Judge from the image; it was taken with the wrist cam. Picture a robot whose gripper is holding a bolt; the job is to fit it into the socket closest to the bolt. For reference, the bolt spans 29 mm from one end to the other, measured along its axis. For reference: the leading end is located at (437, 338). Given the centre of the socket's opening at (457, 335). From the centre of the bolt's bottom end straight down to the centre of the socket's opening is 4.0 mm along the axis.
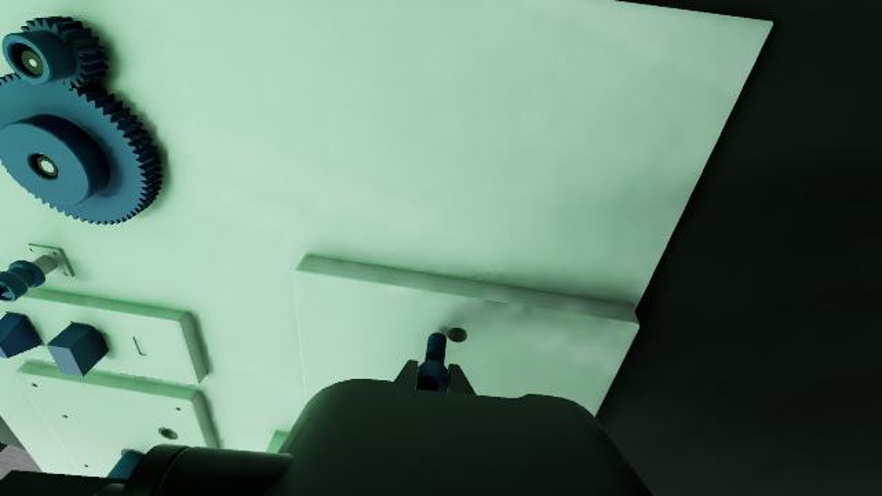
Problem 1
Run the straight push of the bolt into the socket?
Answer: Not yet. Swing the bolt's back end 4° to the far side, pivoting on its leading end. Move the bolt 8.7 mm right. Then guide it straight in.

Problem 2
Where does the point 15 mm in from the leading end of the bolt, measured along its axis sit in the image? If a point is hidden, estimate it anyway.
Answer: (433, 363)

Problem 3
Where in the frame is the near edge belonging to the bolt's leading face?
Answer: (438, 331)

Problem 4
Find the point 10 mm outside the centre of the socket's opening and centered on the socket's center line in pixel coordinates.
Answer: (455, 351)

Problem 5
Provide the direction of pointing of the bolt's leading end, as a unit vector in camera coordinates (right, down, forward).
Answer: [0.09, -0.48, 0.87]

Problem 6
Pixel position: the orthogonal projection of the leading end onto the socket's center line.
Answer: (456, 341)

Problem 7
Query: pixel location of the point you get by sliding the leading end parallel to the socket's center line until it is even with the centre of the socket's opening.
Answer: (438, 332)
